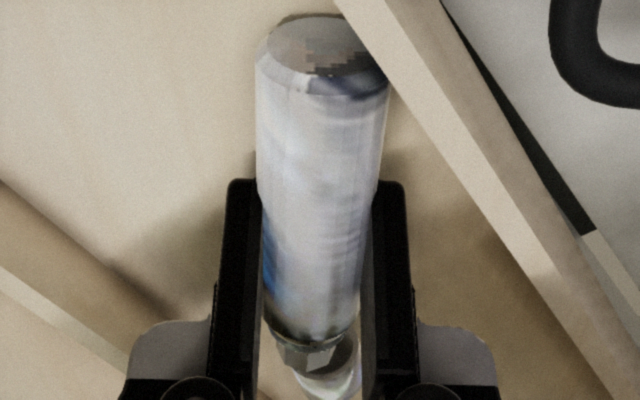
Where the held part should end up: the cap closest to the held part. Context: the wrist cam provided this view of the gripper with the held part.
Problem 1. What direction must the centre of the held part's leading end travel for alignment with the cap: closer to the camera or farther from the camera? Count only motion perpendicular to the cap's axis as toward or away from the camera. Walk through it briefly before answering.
Leading end at (305, 346), cap at (322, 347)
Gap along the axis ≈ 8.4 mm
Pushed straight in, it lands at (313, 366)
Its miss has a component of 14.3 px closer to the camera
Scale that way ≈ 3.59 px/mm
Offset = 14.3 / 3.59 = 4.0 mm
So: Farther

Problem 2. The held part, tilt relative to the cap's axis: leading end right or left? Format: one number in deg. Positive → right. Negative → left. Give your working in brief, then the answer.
Leading end at (305, 346)
50 mm back along its center line: (316, 179)
If it were straight, that would be at (245, 194)
The difference has a component of 72.0 px right
At about 5.63 px/mm, that's 72.0 / 5.63 = 12.8 mm
Its tail end leans asin(12.8 / 50) = 15° that way, so its leading end points left
So: -15
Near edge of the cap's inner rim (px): (332, 372)
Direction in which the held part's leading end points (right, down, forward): [-0.05, 0.74, 0.67]
